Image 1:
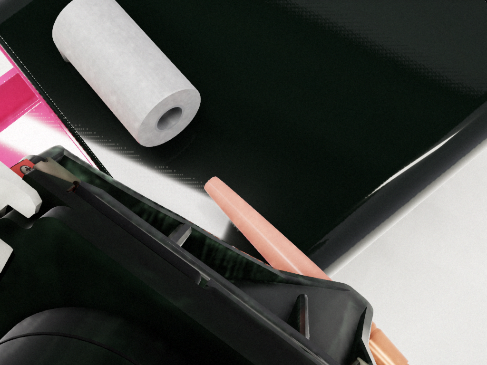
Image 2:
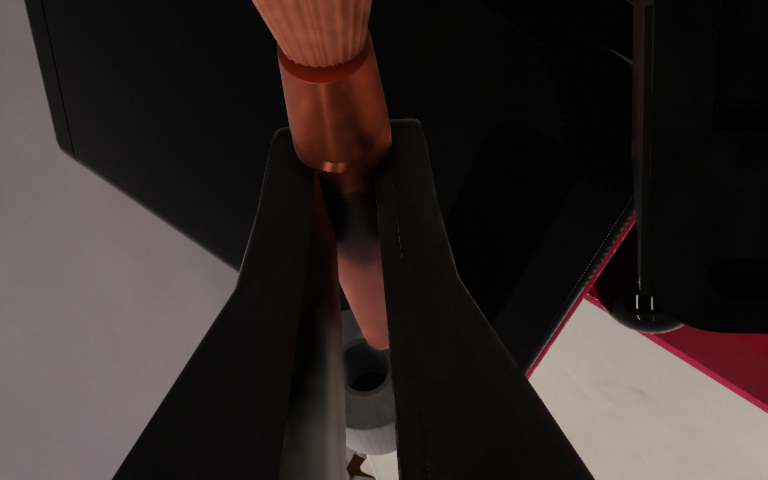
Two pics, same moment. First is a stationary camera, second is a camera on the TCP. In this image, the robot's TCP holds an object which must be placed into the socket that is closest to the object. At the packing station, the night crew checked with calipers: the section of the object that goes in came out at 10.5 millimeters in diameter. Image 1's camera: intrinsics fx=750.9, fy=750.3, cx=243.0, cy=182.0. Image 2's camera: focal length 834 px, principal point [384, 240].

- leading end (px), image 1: [208, 180]
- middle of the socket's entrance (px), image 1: [169, 118]
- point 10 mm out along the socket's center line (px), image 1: [185, 136]
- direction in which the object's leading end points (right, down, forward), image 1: [-0.68, -0.68, 0.28]
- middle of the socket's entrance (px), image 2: [364, 366]
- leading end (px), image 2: [381, 336]
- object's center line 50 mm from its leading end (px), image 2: [361, 228]
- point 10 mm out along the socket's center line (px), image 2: [361, 358]
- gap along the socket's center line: 28 mm
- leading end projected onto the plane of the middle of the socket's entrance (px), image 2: [386, 364]
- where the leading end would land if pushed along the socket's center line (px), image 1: [163, 128]

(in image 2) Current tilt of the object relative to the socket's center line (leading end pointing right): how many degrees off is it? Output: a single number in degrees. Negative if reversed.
1

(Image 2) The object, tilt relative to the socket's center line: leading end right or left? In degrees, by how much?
right, 1 deg

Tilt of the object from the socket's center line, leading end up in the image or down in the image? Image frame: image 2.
down

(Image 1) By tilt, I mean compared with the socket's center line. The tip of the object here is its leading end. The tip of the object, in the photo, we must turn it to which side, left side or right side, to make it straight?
right
